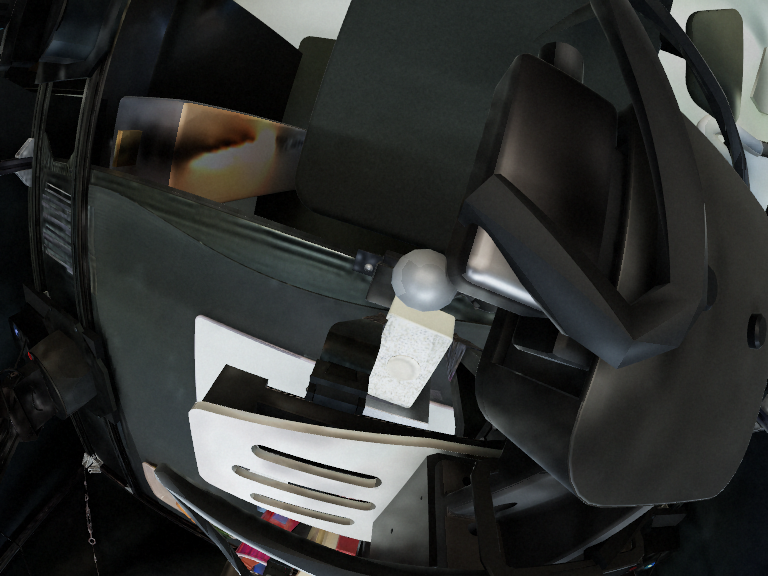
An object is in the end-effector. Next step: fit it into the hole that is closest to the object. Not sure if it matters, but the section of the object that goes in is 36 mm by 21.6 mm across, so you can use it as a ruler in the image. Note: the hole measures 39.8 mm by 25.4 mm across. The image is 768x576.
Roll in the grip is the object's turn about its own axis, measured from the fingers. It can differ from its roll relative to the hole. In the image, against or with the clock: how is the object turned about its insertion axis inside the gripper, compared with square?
with the clock

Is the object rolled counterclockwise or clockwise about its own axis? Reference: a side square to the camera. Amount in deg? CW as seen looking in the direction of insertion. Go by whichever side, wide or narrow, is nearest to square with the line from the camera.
counterclockwise, 5°

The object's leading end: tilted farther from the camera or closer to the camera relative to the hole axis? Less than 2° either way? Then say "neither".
farther

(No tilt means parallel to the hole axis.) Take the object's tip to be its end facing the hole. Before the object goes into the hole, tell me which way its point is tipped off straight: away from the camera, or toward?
Away
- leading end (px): [388, 389]
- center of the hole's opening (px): [371, 386]
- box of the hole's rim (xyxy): [339, 368, 400, 406]
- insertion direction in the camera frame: [-0.26, 0.90, 0.36]
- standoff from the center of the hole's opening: 4.0 mm
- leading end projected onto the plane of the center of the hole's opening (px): [386, 393]
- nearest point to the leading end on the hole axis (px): [372, 382]
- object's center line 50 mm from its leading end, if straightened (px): [409, 328]
